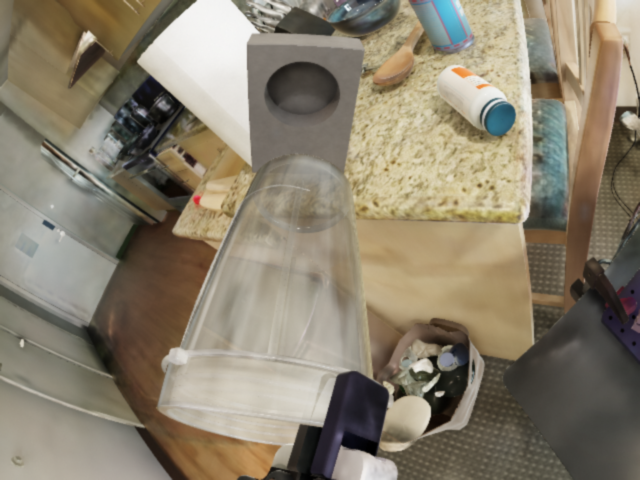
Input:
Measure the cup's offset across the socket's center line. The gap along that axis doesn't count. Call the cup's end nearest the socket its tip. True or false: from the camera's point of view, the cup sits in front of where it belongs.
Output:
True
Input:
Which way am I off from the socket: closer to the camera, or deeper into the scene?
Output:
Closer to the camera.
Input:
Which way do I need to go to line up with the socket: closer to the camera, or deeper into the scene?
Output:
Deeper into the scene.
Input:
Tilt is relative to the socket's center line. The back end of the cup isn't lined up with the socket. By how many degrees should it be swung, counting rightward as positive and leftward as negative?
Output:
+6°
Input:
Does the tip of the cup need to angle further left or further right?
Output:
Further left
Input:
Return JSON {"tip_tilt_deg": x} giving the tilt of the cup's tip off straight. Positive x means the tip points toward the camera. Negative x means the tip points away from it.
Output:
{"tip_tilt_deg": -2}
